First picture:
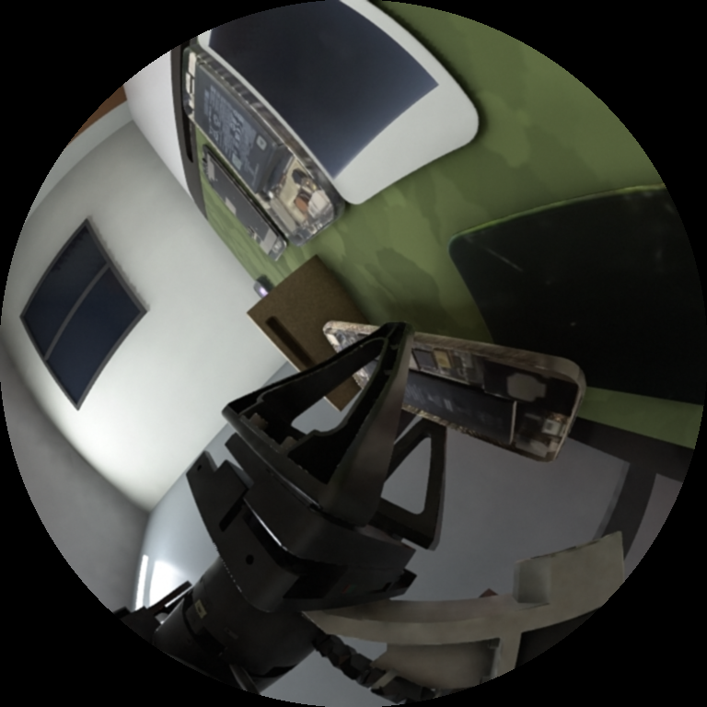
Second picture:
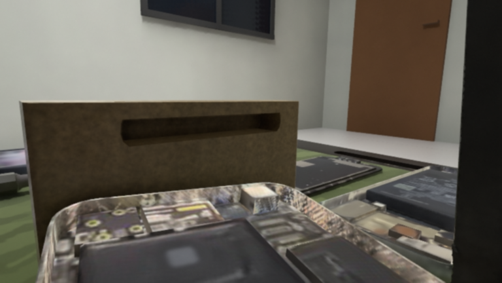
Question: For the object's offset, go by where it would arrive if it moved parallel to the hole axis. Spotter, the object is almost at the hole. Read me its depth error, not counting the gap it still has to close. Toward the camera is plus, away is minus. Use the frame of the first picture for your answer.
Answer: -27 mm
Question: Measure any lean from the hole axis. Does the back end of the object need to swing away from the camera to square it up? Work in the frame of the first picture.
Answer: No
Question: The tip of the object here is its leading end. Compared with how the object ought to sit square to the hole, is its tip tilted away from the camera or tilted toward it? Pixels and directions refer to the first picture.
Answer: Toward it
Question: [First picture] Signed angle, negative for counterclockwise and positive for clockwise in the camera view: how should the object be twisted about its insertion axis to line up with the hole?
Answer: -2.7°
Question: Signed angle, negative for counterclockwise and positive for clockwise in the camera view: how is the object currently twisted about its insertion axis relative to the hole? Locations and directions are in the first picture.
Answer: 2.7°
